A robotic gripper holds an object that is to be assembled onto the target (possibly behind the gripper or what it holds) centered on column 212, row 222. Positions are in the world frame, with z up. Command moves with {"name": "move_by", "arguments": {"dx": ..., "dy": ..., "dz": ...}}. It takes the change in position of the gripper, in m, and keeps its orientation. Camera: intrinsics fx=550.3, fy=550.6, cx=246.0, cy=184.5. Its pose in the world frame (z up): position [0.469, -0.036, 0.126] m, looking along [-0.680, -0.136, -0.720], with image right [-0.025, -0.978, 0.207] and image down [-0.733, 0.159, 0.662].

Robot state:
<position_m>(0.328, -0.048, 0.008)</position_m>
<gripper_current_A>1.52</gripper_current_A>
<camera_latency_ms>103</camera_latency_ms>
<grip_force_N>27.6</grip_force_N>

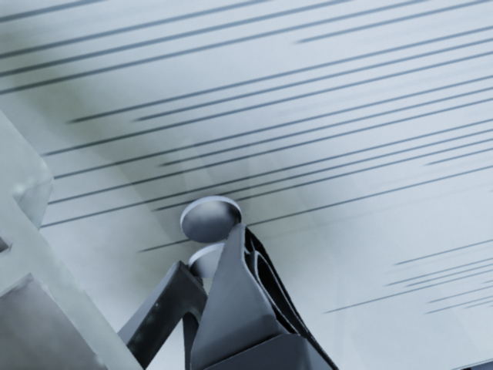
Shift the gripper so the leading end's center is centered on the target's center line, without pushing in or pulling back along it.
{"name": "move_by", "arguments": {"dx": 0.012, "dy": 0.000, "dz": 0.000}}
